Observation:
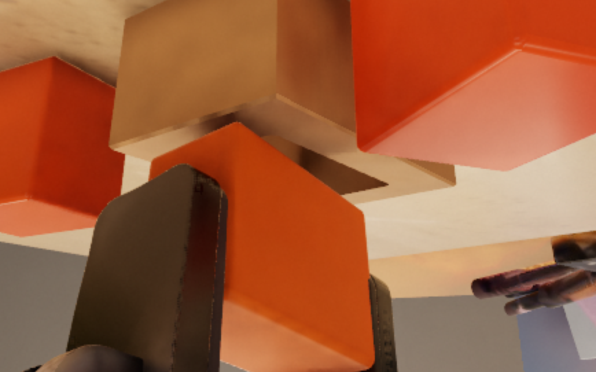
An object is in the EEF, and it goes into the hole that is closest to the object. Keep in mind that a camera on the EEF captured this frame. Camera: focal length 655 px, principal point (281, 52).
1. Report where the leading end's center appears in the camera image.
(264, 185)
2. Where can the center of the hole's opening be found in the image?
(291, 173)
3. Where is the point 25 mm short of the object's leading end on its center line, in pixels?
(259, 331)
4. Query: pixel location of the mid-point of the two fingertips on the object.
(261, 232)
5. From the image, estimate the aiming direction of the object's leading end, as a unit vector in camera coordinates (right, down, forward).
[0.01, -0.74, 0.67]
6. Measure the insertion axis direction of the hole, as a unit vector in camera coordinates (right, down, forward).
[0.00, -0.89, 0.46]
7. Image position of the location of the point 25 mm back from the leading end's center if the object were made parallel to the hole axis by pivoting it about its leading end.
(261, 340)
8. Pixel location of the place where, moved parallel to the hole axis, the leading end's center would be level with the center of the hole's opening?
(265, 144)
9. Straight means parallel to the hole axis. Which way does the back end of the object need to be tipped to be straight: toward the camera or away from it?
The back end needs to be tipped away from the camera.
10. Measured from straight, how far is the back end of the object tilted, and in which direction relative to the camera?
15°, toward the camera
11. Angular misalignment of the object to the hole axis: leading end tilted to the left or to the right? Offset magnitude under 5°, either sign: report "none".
none
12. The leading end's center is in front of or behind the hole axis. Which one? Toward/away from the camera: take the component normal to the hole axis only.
In front
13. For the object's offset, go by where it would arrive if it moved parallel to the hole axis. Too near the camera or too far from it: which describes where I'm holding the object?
Too near the camera.
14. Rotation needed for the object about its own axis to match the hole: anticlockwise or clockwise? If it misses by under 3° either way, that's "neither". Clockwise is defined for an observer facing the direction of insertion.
neither
